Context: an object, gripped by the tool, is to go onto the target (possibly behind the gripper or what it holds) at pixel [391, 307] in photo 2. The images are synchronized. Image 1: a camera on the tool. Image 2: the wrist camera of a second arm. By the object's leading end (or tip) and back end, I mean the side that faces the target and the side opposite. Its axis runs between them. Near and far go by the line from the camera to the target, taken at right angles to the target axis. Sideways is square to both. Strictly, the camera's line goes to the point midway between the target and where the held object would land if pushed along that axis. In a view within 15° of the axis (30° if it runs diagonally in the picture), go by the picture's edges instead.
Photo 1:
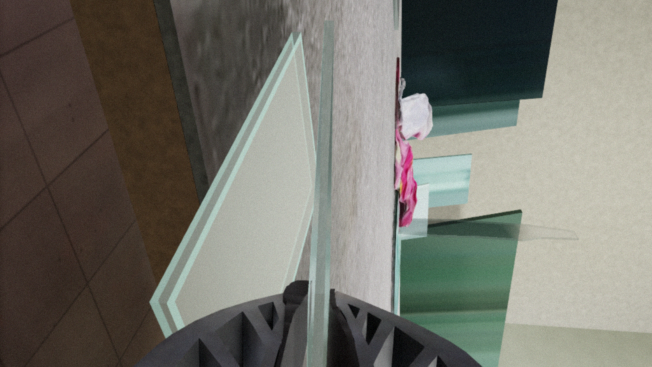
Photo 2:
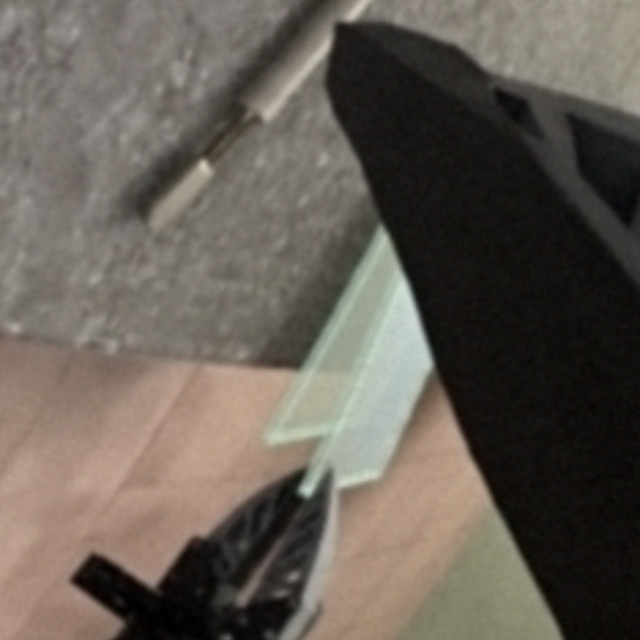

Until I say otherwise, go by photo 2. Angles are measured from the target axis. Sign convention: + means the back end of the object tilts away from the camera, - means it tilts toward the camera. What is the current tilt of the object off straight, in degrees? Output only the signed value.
+4
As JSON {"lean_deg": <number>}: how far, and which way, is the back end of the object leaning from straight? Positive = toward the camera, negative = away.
{"lean_deg": -4}
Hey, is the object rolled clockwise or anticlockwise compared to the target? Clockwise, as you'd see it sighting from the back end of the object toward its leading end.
clockwise
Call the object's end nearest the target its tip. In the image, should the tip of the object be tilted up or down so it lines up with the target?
up
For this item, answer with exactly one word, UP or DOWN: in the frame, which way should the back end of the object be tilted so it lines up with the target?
DOWN
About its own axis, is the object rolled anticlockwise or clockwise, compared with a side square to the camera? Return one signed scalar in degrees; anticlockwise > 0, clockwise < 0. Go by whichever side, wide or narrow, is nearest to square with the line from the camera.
11
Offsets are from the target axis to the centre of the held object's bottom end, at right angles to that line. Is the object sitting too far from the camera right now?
No
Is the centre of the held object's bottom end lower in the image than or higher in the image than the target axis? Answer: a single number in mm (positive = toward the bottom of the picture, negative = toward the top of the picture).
10.4
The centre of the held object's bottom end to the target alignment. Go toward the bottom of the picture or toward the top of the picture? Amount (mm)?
up, 10.4 mm
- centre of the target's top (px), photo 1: (275, 220)
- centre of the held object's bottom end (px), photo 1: (316, 220)
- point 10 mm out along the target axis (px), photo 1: (302, 221)
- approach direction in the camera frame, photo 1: [-0.98, -0.03, 0.17]
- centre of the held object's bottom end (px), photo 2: (401, 341)
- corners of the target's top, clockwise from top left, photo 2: (422, 161), (502, 172), (361, 429), (265, 445)
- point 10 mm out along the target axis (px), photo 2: (406, 317)
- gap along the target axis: 17.6 mm
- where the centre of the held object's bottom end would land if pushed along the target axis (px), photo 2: (374, 323)
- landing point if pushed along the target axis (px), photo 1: (267, 218)
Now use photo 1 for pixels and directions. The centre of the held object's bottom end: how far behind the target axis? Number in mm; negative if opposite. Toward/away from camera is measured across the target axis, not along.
-11.7
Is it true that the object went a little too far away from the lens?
No
